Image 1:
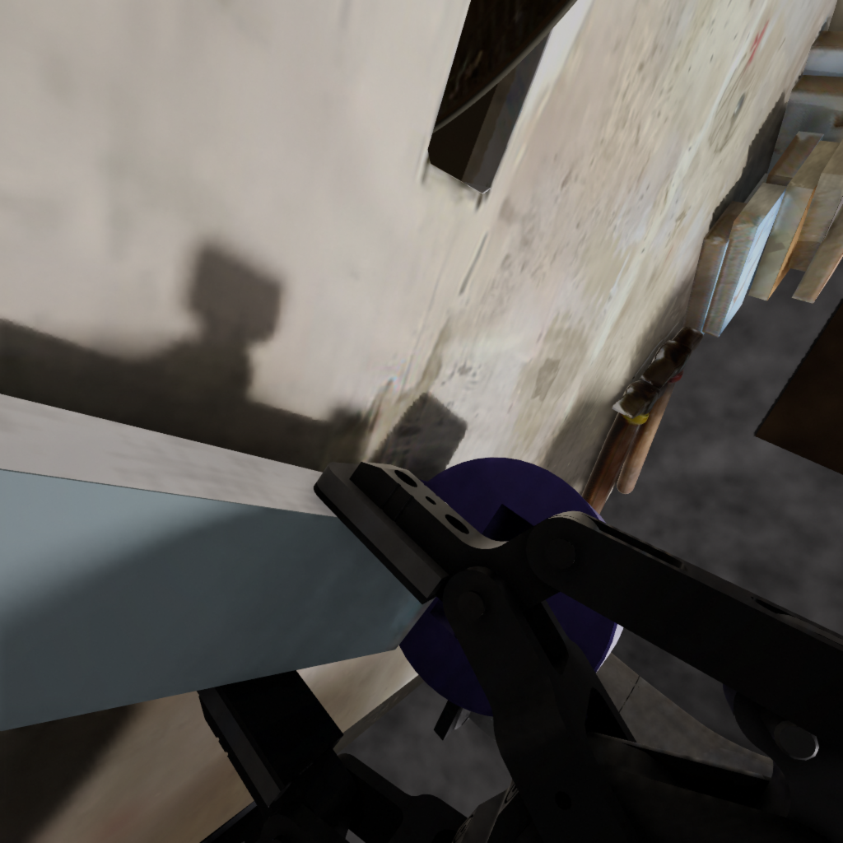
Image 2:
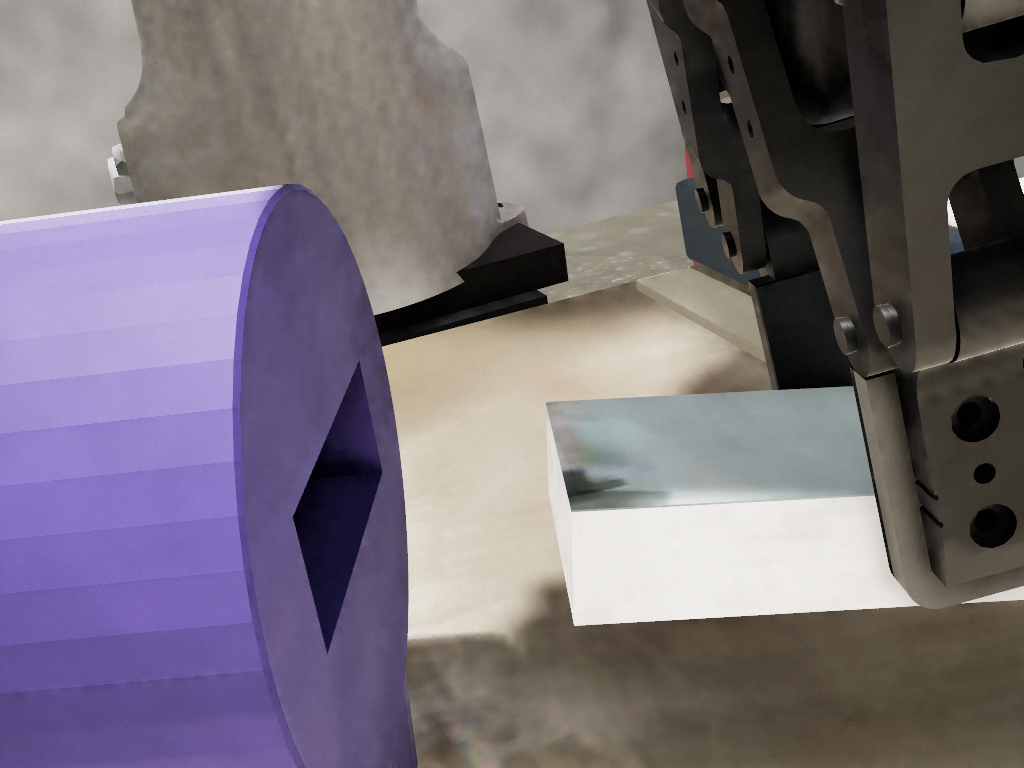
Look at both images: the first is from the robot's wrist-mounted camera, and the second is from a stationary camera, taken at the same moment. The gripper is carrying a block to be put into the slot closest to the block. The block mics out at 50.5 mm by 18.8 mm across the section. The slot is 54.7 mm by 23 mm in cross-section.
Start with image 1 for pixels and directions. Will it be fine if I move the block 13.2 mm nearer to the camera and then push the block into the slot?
Not yet. Tilt the block's rear end 8° nearer to the camera, pivoting on its leading end. Roll it 6° anticlockwise, as seen from its rear end. Then make that move, and push it straight in.
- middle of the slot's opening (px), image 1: [487, 576]
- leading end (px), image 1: [420, 575]
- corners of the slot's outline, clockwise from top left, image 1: [501, 503], [549, 536], [471, 653], [429, 612]
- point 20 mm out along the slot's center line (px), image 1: [469, 575]
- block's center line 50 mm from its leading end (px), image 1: [315, 574]
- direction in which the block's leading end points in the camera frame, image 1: [0.57, 0.27, 0.78]
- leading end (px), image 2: [558, 501]
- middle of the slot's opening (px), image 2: [345, 490]
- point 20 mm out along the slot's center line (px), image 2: [467, 478]
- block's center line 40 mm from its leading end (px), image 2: [792, 488]
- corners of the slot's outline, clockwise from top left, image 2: [359, 360], [382, 472], [327, 654], [292, 516]
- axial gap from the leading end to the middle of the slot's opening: 33.4 mm
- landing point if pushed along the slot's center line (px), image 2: [365, 520]
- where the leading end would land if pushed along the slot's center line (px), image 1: [457, 575]
